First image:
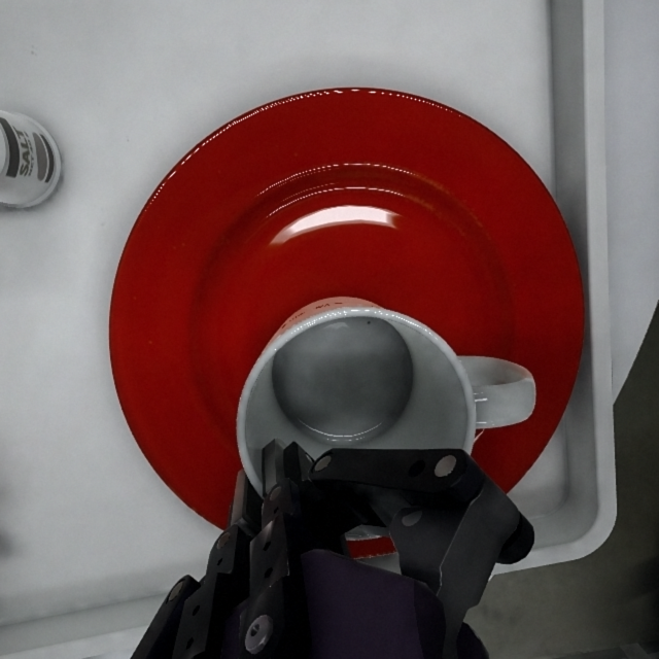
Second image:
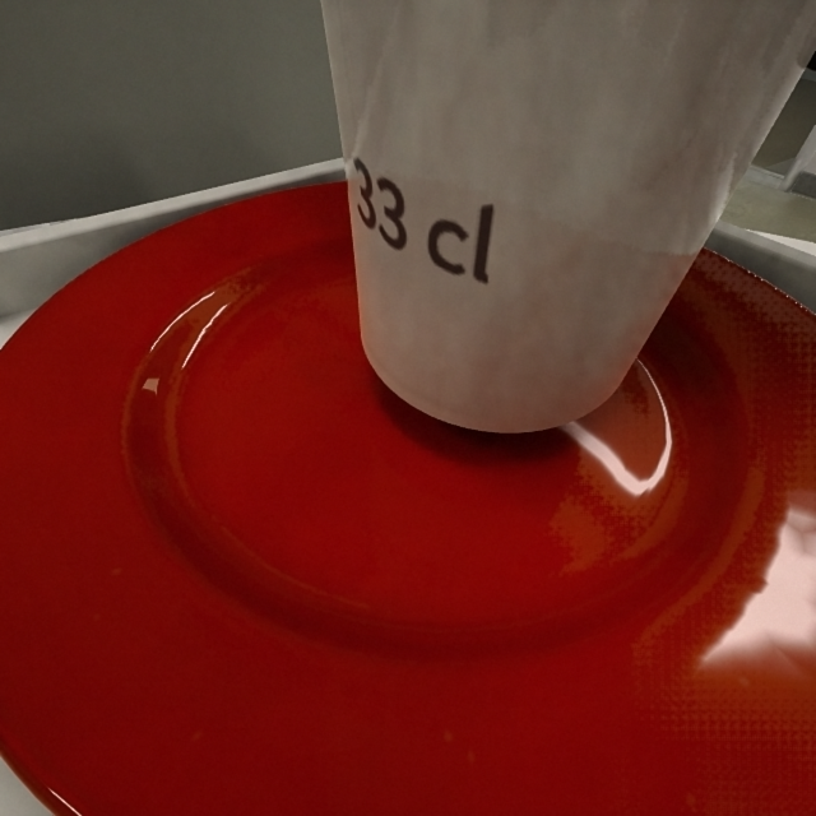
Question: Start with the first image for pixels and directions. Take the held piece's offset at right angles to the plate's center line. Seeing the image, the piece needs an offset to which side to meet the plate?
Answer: The right
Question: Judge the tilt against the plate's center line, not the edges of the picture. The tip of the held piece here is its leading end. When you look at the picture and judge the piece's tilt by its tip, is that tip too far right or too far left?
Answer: The tip is too far right.
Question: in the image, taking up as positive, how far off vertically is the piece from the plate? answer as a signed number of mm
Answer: -17.4 mm
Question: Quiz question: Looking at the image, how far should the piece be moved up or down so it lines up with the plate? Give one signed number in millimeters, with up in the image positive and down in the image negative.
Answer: +17.4 mm
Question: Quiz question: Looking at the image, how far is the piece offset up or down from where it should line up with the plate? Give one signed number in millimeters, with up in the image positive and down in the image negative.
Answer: -17.4 mm
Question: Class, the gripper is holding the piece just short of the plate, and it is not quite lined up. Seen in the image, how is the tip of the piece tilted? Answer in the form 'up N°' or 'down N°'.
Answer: down 5°
